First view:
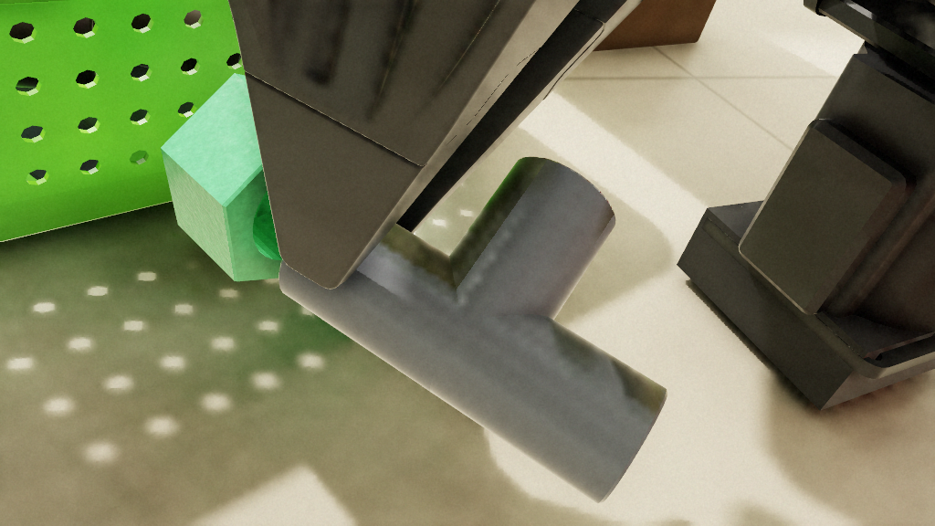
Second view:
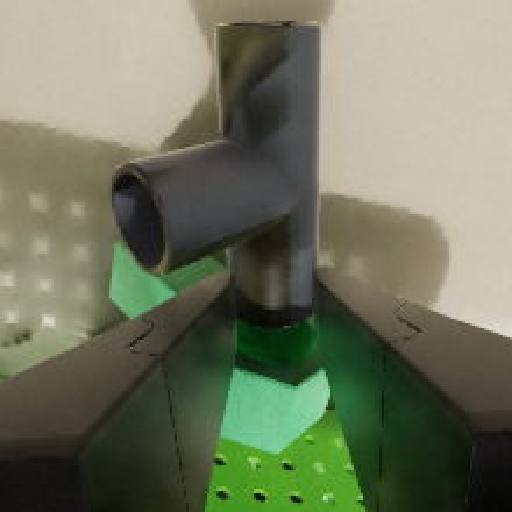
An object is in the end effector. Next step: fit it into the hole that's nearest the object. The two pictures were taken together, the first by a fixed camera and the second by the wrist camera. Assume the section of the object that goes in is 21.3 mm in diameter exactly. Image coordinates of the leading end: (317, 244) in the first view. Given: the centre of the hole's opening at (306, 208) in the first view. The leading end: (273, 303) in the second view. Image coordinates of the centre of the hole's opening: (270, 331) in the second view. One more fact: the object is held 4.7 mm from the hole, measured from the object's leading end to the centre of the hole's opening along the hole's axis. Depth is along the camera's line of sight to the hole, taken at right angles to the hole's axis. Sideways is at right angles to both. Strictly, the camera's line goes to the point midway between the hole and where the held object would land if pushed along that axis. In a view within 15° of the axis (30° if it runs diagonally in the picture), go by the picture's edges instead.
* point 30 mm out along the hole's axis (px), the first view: (419, 306)
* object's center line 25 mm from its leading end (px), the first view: (430, 316)
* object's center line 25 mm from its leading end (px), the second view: (271, 209)
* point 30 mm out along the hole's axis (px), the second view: (299, 219)
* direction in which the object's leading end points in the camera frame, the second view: [0.02, 0.94, 0.35]
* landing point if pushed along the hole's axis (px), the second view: (269, 318)
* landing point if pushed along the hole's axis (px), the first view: (301, 230)

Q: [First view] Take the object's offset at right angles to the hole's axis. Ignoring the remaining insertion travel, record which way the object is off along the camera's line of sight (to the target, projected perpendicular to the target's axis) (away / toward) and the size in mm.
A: Away, 3.2 mm

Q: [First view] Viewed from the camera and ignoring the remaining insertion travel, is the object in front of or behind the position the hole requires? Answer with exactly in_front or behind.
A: behind

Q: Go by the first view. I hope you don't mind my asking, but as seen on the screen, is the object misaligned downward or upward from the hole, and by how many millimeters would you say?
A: Downward, 3.5 mm

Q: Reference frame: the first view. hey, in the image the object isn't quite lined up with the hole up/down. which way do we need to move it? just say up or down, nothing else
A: up

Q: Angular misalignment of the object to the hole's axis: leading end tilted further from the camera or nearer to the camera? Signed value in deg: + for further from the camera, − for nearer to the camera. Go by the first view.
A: -11

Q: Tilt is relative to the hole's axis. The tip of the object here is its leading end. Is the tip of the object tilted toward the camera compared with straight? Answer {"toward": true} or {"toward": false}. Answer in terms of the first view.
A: {"toward": true}

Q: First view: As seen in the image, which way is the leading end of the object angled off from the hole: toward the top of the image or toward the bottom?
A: bottom

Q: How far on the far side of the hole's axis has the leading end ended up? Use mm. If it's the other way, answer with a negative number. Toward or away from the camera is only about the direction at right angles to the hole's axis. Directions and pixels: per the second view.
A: 4.6

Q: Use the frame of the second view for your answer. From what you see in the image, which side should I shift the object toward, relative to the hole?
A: The right

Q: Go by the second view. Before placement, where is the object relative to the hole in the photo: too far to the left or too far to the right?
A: It's too far to the left.

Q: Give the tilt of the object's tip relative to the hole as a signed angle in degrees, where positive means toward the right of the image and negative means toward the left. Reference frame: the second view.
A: +14°

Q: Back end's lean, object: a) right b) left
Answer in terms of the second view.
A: b
